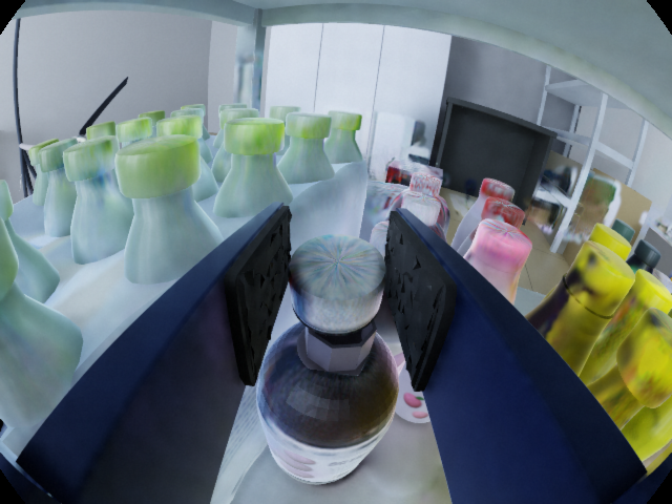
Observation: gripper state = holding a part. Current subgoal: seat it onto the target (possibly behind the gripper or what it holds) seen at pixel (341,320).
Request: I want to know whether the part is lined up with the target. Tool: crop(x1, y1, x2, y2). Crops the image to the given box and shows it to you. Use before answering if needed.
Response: crop(260, 240, 400, 380)
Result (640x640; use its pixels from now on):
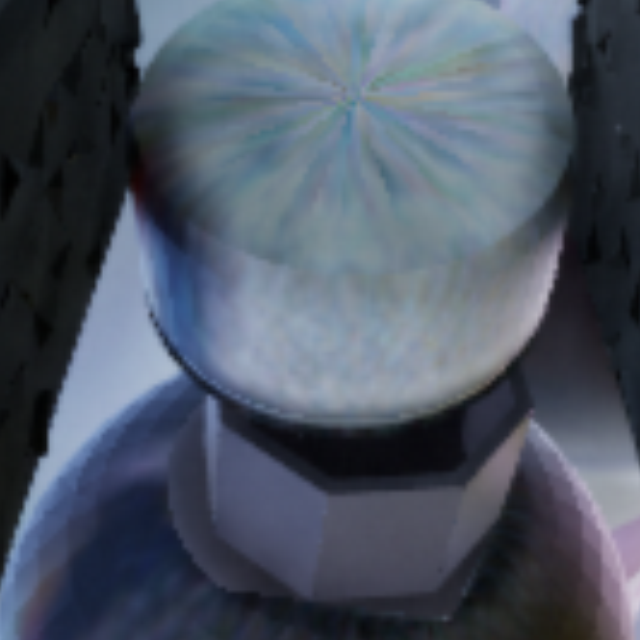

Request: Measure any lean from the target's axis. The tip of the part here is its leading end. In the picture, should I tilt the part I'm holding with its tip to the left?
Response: Yes

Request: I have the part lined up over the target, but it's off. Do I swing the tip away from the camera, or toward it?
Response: Toward the camera.

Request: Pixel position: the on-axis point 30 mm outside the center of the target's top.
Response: (424, 52)

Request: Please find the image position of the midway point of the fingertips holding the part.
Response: (355, 18)

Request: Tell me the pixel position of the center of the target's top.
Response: (370, 367)

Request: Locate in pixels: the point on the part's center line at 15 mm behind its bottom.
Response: (351, 130)

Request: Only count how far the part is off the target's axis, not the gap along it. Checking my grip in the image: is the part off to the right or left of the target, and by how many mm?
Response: Left, 3 mm

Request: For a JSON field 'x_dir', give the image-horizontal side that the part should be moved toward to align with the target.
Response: right

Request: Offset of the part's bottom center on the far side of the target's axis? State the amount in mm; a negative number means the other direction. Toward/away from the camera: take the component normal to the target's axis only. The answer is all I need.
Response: +4

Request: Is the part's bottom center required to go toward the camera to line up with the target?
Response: Yes

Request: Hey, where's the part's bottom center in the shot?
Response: (346, 266)

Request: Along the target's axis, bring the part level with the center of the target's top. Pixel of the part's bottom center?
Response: (338, 323)

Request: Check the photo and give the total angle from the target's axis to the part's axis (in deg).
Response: 9 deg
